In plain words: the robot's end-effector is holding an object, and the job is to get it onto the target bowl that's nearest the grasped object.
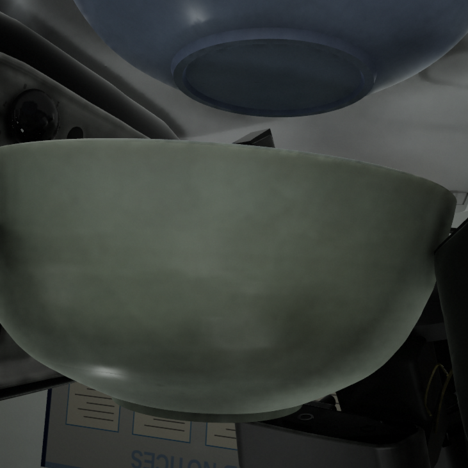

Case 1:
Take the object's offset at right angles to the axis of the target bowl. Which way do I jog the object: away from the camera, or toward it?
toward
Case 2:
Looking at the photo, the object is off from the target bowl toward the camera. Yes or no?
No
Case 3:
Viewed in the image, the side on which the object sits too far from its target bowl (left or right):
Left
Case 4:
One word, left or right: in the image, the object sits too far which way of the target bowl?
left
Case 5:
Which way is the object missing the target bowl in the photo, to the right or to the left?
It's missing it to the left.
